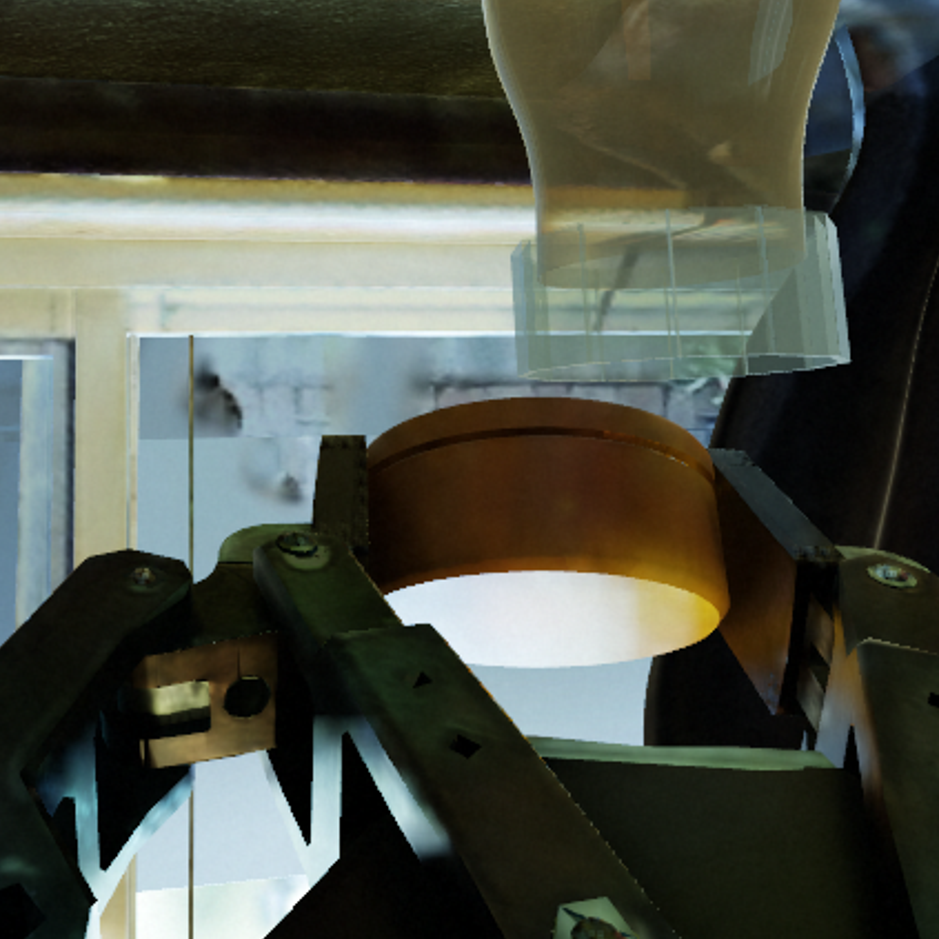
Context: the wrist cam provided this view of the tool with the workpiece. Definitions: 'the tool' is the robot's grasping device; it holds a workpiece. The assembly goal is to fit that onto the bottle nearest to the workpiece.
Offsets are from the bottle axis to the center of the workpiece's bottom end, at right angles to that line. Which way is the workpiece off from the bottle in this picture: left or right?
left
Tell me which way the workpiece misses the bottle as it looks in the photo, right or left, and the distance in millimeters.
Left, 23.3 millimeters
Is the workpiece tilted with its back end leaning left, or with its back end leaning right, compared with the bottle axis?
right
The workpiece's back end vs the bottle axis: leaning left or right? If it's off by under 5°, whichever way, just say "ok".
ok
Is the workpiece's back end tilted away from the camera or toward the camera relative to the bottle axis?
toward
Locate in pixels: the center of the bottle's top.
(675, 370)
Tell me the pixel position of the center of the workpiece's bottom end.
(526, 473)
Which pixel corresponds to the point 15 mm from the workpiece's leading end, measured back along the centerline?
(533, 566)
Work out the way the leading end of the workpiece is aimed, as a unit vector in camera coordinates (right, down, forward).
[0.06, -0.83, 0.55]
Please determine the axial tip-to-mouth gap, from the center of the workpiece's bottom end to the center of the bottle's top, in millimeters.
15.3
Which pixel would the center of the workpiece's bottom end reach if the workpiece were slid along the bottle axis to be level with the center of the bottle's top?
(521, 376)
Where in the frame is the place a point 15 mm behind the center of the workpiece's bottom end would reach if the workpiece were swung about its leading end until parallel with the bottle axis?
(532, 571)
